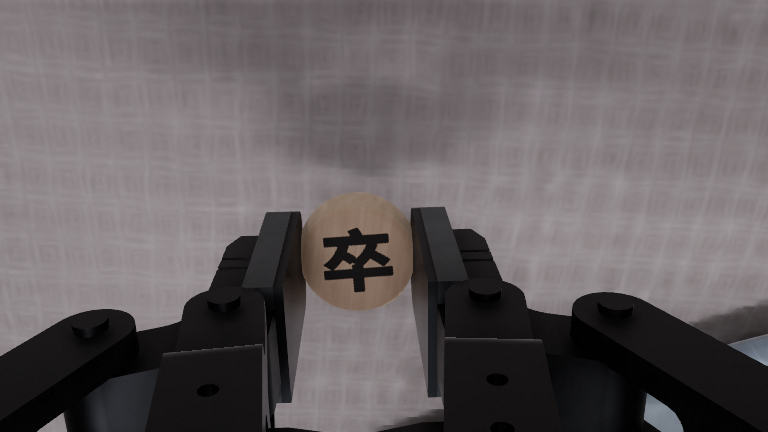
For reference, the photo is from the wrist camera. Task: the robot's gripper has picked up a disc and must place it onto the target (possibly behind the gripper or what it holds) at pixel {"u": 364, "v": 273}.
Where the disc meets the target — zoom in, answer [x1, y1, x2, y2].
[80, 0, 500, 420]
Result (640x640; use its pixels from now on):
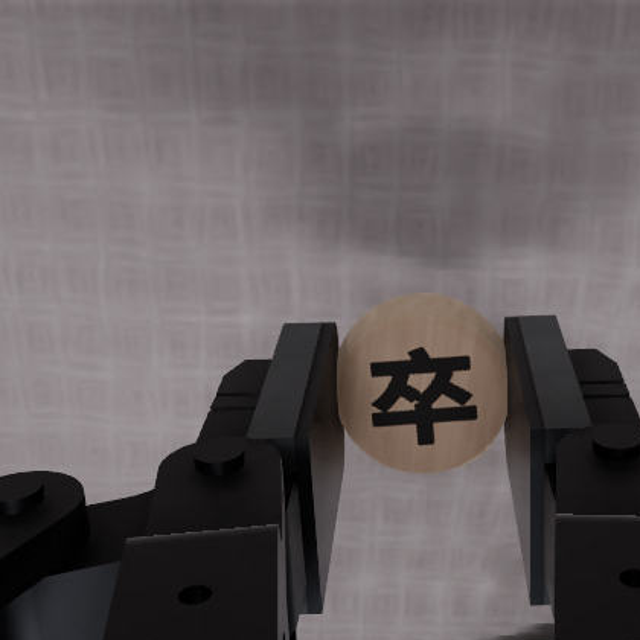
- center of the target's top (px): (433, 416)
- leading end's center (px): (423, 369)
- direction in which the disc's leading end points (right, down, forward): [-0.03, -0.31, 0.95]
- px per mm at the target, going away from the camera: 5.2
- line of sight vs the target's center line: 32 degrees
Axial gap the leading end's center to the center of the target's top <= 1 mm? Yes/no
no
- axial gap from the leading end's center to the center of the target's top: 19 mm
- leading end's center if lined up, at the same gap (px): (432, 484)
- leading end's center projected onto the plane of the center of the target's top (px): (424, 308)
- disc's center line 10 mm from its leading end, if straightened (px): (422, 407)
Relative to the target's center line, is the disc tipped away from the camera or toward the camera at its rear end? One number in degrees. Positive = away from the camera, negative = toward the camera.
-10
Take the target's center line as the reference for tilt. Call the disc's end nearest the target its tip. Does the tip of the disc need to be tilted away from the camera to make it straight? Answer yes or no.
no
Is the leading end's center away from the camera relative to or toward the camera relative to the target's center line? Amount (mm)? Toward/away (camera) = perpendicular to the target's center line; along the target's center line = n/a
toward, 20 mm
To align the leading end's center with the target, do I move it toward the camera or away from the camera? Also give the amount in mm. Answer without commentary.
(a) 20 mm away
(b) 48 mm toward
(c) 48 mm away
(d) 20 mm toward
a
